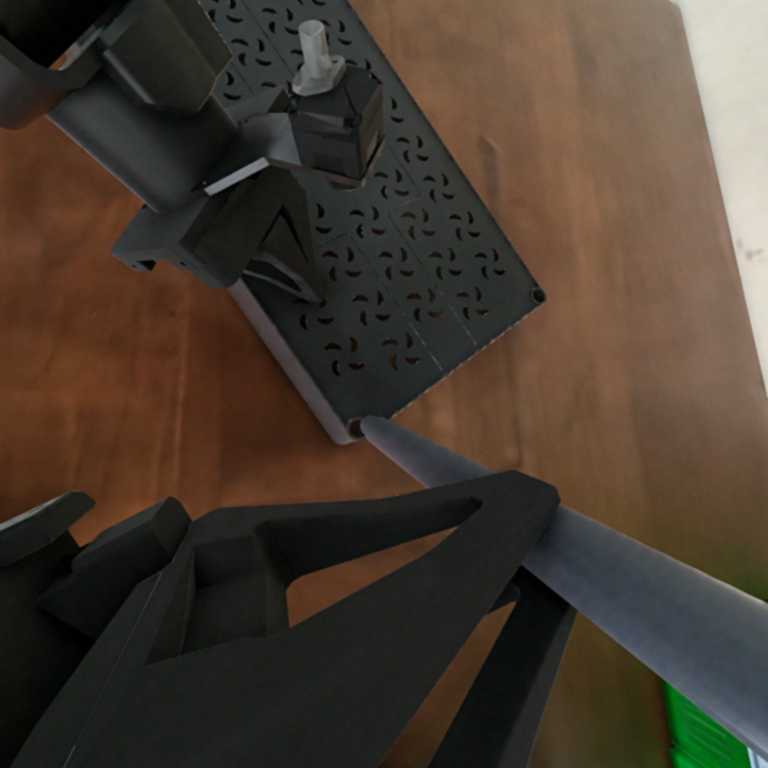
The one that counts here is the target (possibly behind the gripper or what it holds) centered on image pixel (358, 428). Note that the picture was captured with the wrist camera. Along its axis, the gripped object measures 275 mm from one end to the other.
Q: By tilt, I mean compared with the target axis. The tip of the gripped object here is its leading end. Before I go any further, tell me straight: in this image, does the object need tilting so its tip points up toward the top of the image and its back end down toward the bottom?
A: No
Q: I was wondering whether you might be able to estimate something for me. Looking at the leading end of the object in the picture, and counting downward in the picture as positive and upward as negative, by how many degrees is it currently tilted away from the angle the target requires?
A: -13.3°
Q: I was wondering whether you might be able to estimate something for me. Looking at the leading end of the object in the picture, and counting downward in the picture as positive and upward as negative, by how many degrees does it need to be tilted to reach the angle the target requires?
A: +13.3°
